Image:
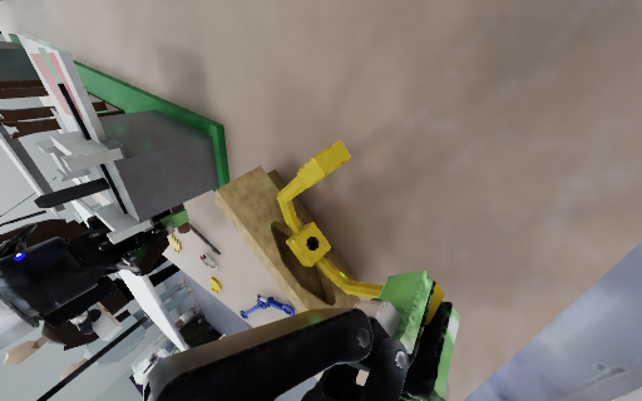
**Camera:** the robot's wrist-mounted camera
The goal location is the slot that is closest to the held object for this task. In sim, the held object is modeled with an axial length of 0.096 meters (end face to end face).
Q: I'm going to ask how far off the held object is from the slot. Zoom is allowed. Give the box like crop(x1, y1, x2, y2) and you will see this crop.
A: crop(220, 160, 450, 390)
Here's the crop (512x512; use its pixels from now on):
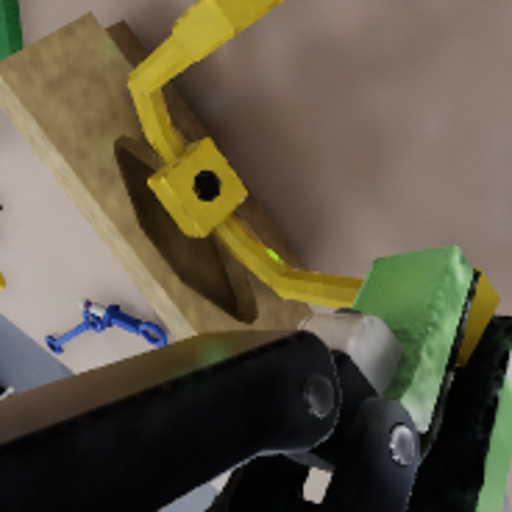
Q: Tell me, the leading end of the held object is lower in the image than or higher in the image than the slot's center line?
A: Higher
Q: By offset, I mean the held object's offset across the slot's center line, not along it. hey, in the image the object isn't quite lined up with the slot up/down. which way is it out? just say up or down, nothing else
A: up
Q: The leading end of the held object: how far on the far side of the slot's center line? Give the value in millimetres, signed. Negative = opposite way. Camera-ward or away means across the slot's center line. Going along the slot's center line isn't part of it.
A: 2.8
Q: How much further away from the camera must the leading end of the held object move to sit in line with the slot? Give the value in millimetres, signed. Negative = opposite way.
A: -2.8
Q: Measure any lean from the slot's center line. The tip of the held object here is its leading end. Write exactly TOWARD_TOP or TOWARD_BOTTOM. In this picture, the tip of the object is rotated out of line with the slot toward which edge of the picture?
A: TOWARD_TOP
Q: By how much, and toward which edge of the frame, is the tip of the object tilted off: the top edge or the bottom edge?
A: 2° toward the top edge
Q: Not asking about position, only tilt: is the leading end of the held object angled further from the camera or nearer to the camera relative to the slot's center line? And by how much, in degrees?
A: Nearer, 1°
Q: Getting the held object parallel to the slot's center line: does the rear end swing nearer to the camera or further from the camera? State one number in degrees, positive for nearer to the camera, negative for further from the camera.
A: 1
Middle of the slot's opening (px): [187, 230]
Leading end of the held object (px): [189, 188]
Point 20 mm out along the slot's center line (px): [209, 228]
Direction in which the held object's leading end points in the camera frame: [-0.45, 0.24, 0.86]
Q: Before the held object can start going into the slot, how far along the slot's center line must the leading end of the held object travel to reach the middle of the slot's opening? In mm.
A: Hard to tell from this far: probably 0 to 18 mm. A closer look would help.
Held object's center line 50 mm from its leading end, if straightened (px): [253, 172]
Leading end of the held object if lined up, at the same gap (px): [188, 230]
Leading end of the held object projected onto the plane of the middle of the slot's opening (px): [188, 189]
